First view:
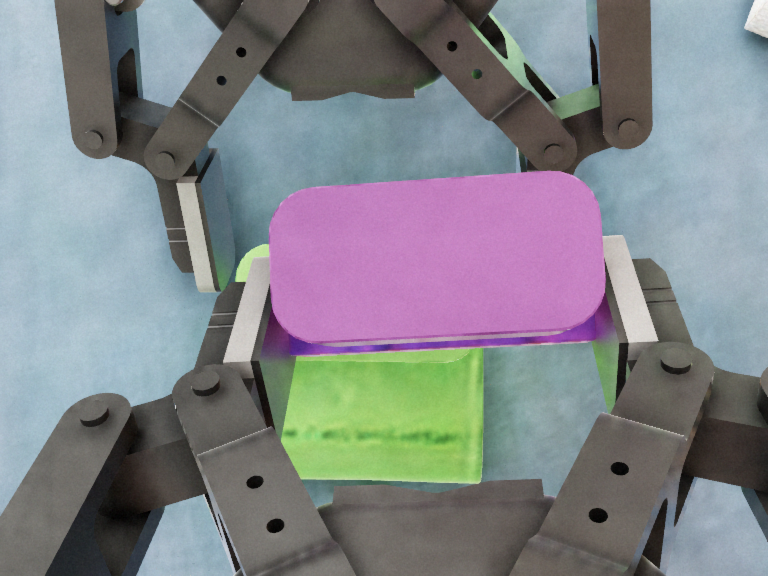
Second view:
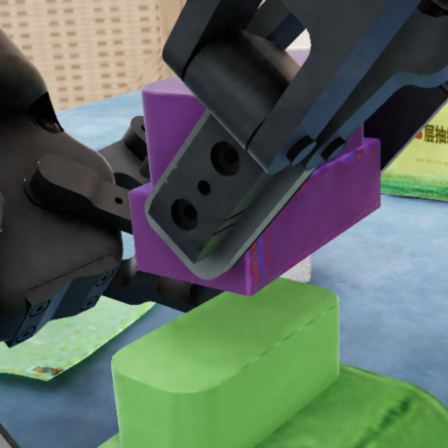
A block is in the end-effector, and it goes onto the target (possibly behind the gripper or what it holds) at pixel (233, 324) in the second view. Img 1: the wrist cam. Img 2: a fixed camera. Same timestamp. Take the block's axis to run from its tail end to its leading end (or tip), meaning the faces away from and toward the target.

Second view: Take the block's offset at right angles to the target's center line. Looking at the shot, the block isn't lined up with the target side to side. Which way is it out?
Right

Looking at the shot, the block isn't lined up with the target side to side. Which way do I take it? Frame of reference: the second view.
Left

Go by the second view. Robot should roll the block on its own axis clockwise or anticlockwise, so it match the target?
clockwise

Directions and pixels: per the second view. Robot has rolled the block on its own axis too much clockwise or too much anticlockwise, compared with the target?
anticlockwise

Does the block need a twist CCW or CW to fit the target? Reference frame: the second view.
It needs a 4° twist CW.

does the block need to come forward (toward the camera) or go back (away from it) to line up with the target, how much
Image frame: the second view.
forward, 19 mm

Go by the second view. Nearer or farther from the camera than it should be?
farther
